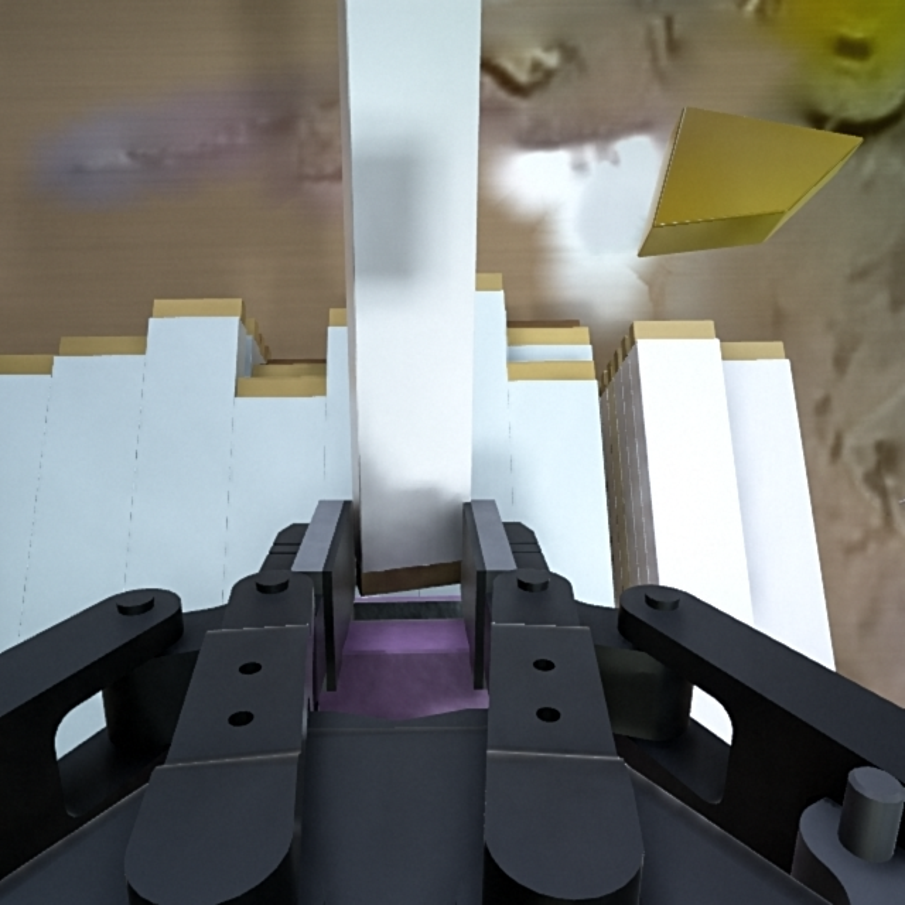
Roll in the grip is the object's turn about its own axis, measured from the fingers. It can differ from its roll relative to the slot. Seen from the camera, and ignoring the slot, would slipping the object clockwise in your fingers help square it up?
Yes
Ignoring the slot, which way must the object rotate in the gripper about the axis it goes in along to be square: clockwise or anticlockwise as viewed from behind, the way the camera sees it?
clockwise
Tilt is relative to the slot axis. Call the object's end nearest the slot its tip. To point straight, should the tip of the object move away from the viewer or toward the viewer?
toward
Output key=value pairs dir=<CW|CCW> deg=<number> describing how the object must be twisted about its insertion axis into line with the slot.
dir=CW deg=15
